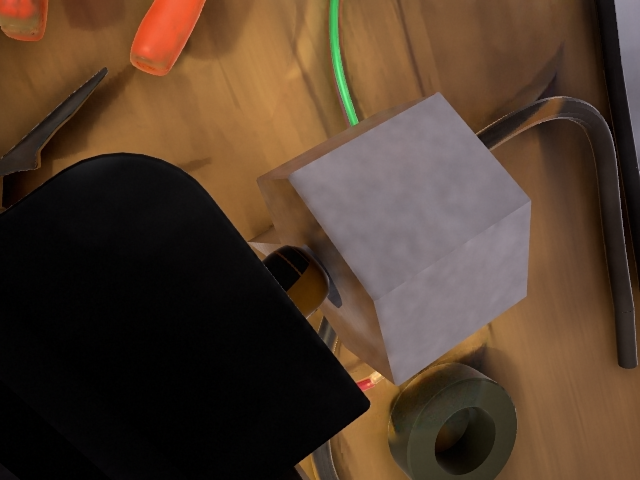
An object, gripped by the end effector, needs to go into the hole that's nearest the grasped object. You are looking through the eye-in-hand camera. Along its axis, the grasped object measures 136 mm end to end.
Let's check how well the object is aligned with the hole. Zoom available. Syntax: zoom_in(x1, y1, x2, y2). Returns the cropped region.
zoom_in(220, 180, 410, 370)
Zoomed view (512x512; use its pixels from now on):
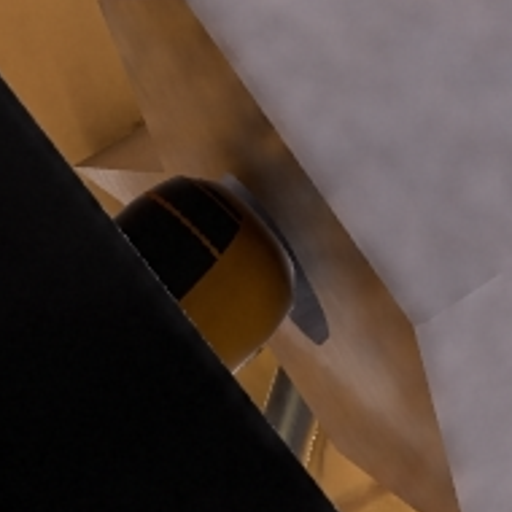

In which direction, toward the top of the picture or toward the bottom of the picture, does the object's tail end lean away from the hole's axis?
Down

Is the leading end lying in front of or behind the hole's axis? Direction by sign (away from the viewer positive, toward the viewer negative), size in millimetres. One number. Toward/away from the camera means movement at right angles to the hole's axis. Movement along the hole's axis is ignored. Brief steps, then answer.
Leading end at [257, 223], hole at [272, 260]
Gap along the axis ≈ 0.6 mm
Pushed straight in, it lands at [262, 219]
Its miss has a component of 12.6 px toward the viewer
Scale that way ≈ 2.53 px/mm
Offset = 12.6 / 2.53 = 5.0 mm
Answer: -5.0

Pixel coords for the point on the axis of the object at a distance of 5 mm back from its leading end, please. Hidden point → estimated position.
[211, 263]

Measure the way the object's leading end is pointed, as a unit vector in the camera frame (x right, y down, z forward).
[0.73, -0.64, 0.24]

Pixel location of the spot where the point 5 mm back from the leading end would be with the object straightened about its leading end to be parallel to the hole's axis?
[205, 254]

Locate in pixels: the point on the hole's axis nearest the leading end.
[267, 263]
